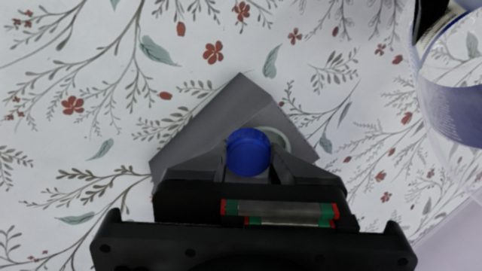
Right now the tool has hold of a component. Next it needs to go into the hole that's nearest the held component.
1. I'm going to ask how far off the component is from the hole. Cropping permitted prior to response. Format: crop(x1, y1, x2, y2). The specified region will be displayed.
crop(180, 70, 330, 220)
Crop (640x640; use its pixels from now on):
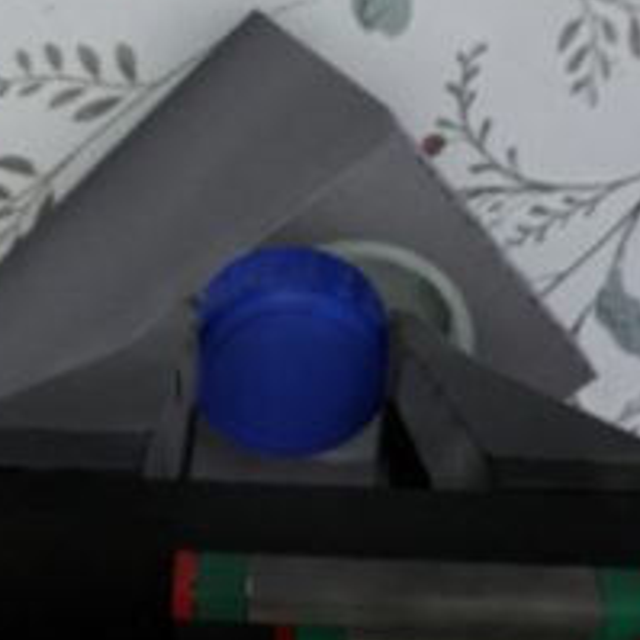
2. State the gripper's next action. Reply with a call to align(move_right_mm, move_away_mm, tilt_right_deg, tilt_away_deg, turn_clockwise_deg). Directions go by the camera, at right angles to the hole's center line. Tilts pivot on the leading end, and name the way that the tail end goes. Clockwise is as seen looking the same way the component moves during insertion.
align(8.1, 7.4, 6, -3, 0)
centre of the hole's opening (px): (349, 355)
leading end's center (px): (290, 333)
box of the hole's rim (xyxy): [238, 254, 459, 450]
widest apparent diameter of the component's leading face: 200 px
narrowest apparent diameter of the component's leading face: 169 px
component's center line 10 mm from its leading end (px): (289, 370)
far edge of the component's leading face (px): (308, 414)
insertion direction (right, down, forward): [-0.06, -0.43, 0.90]
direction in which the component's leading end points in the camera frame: [0.02, -0.50, 0.87]
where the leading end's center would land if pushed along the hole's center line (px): (288, 325)
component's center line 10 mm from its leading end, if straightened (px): (295, 366)
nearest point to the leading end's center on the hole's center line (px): (351, 364)
